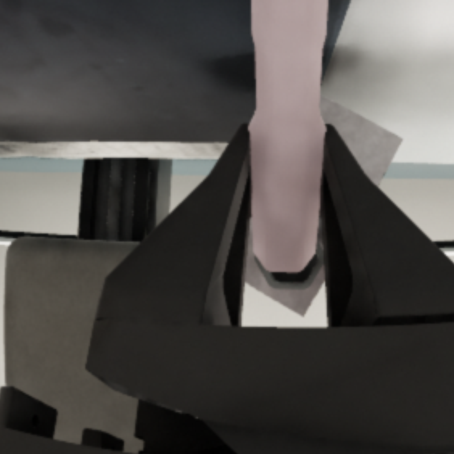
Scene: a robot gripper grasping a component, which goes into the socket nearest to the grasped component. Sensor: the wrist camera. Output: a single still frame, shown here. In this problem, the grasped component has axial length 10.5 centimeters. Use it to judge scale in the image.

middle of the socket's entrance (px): (289, 257)
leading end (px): (284, 253)
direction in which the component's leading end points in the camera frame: [0.00, 0.79, 0.61]
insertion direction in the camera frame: [0.08, 0.22, 0.97]

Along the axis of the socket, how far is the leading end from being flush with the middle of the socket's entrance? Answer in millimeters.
Can't tell exactly from nearly end-on: about 24 to 46 mm. A side view would help.
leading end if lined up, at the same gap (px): (285, 253)
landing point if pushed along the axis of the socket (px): (289, 256)

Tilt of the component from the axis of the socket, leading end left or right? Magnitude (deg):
left, 3°

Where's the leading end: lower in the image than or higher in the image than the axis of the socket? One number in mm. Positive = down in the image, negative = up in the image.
-0.1

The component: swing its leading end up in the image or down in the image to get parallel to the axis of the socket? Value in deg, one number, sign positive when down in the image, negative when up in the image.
-40

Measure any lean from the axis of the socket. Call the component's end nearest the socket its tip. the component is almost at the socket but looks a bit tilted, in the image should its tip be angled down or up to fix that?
its tip should be angled up.
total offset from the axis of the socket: 0.3 mm
